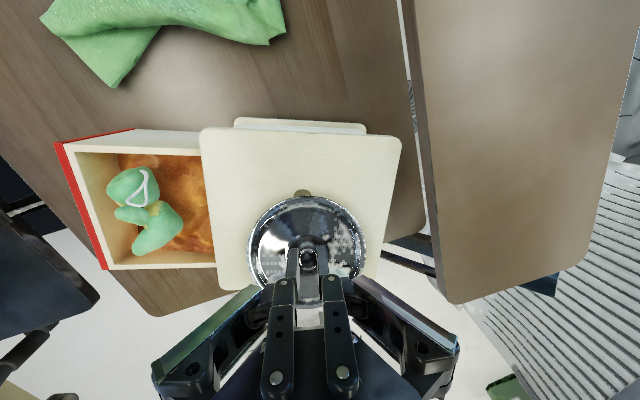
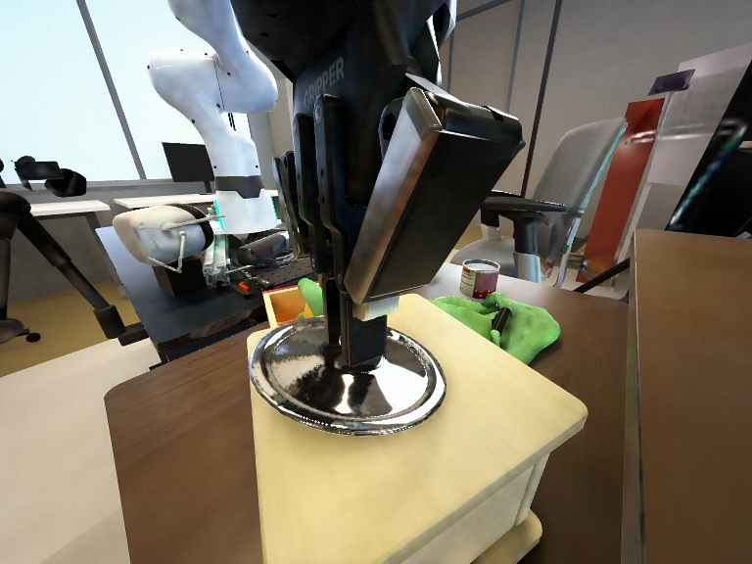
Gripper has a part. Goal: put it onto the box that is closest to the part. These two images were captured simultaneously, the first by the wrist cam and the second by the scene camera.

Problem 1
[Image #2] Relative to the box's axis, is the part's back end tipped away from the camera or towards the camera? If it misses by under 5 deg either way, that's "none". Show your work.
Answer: Leading end at [352, 359]
10 mm back along its center line: [355, 342]
If it were straight, that would be at [351, 344]
The difference has a component of 1.6 px away from the camera
At about 1.17 px/mm, that's 1.6 / 1.17 = 1.4 mm
Its back end leans asin(1.4 / 10) = 8° that way, so its leading end points towards the camera
Answer: Away

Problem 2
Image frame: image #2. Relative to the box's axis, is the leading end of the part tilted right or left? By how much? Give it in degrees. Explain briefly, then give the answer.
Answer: Leading end at [352, 359]
10 mm back along its center line: [355, 342]
If it were straight, that would be at [351, 344]
The difference has a component of 3.9 px right
At about 1.93 px/mm, that's 3.9 / 1.93 = 2.0 mm
Its back end leans asin(2.0 / 10) = 12° that way, so its leading end points left
Answer: 12 deg left

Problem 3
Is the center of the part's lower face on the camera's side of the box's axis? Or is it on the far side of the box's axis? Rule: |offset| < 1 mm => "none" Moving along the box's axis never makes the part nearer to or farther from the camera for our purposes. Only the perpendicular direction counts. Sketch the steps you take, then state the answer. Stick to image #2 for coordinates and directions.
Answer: Image #2: leading end at [352, 359], box at [385, 363]
Image #1: leading end at [307, 253], box at [302, 222]
Let g be the gap along the axis, d the offset away from image #2's camera, and s the offset to the right in image #2
s ≈ -18.6 mm
In image #2 it looks 1.9 mm out along the axis: 0.76 g + 0.65 d + 0.05 s = 1.9
In image #1 it looks 26.7 mm out along the axis: 0.49 g - 0.45 d - 0.75 s = 26.7
Solving: g = 14.5 mm, d = -12.6 mm
Answer: Camera's side
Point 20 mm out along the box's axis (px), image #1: [304, 234]
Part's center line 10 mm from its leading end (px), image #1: [307, 258]
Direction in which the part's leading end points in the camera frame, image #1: [-0.09, -0.17, 0.98]
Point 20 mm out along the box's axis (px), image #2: [384, 335]
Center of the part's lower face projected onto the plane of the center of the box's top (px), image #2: [353, 380]
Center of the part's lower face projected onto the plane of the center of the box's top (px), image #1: [306, 243]

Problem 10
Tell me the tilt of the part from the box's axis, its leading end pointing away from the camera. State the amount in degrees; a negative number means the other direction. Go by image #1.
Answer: 14

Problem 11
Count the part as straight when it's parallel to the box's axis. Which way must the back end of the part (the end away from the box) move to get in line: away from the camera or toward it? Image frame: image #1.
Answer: Away from the camera
